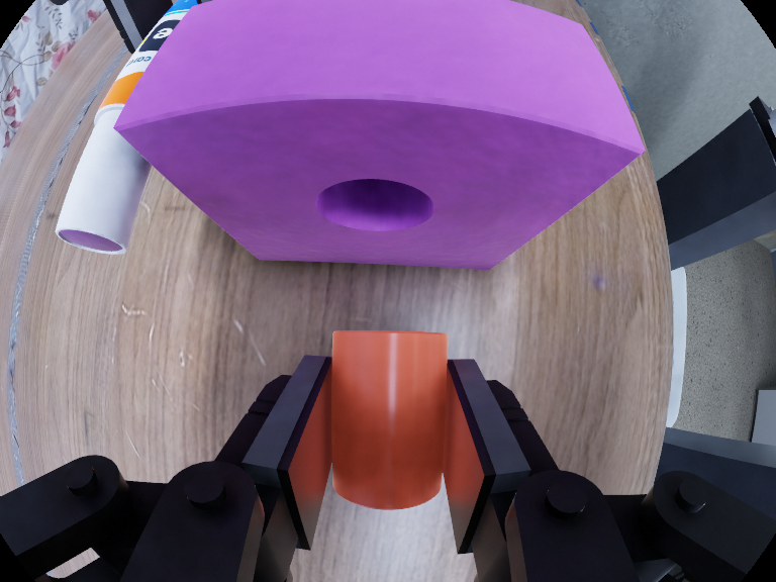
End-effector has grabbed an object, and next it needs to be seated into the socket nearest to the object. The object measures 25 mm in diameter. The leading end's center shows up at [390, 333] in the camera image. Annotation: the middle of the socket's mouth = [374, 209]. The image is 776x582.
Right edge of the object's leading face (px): [446, 333]
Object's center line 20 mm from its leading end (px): [388, 422]
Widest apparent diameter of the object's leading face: 115 px
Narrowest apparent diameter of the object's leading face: 4 px
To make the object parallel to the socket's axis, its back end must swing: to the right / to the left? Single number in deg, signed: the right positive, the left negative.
-1
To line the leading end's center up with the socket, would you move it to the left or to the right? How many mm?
4.8 mm left
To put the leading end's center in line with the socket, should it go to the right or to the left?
Left
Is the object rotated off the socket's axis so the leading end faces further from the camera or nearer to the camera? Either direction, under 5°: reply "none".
none
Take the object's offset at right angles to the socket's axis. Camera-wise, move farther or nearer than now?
Farther
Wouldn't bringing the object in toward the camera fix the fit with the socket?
No
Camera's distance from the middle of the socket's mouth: 8.0 cm
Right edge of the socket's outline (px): [433, 212]
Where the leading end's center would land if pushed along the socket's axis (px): [394, 204]
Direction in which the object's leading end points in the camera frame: [0.02, -0.99, 0.17]
